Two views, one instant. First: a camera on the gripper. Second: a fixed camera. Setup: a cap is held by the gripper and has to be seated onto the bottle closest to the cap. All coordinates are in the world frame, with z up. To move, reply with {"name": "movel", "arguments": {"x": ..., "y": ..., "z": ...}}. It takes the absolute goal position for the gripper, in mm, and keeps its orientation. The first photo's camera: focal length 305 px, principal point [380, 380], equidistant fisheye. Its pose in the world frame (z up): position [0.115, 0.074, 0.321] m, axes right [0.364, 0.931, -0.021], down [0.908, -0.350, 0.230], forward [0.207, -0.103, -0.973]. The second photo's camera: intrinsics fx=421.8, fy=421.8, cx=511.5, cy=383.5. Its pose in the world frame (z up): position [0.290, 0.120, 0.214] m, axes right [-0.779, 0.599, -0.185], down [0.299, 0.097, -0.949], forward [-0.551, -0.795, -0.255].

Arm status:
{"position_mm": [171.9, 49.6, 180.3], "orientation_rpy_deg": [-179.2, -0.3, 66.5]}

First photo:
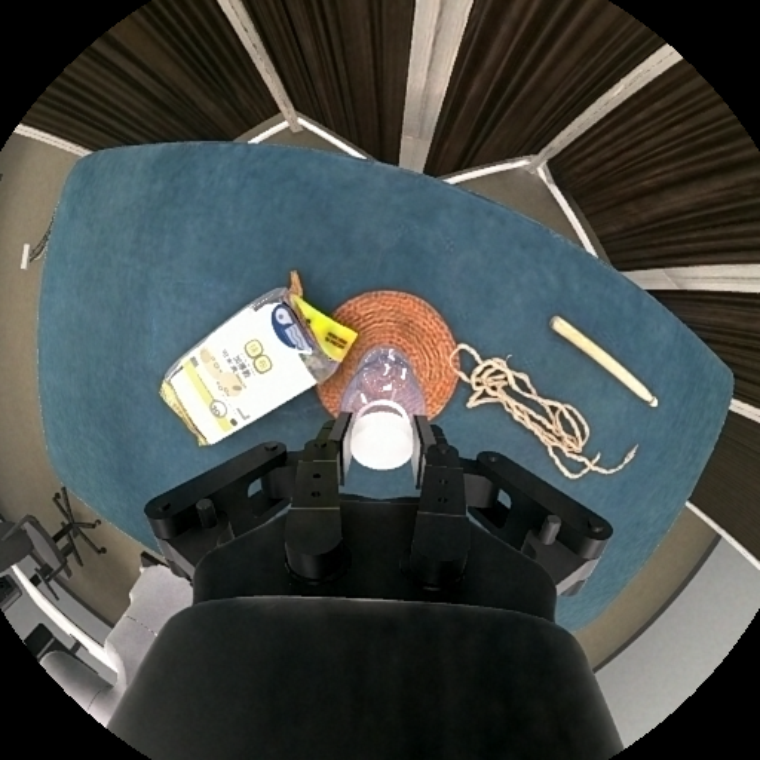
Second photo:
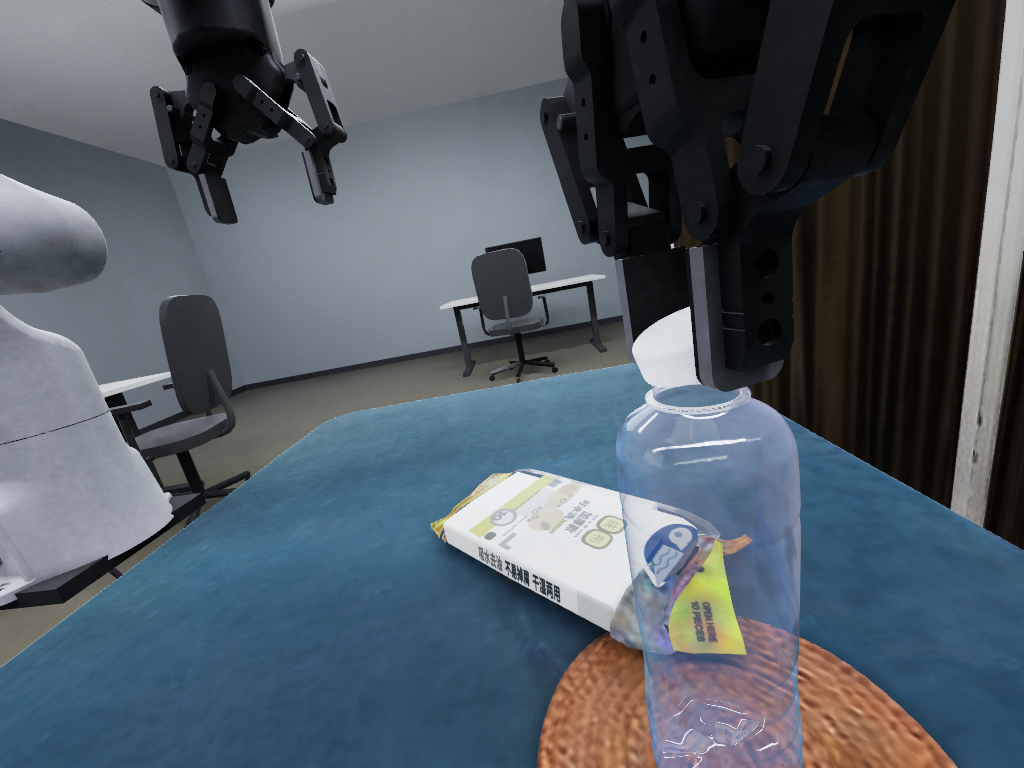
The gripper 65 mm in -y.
{"name": "movel", "arguments": {"x": 171.9, "y": -15.4, "z": 180.3}}

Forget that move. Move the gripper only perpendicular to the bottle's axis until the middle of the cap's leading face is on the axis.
{"name": "movel", "arguments": {"x": 171.8, "y": 49.3, "z": 180.3}}

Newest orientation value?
[-179.2, -0.3, 66.5]
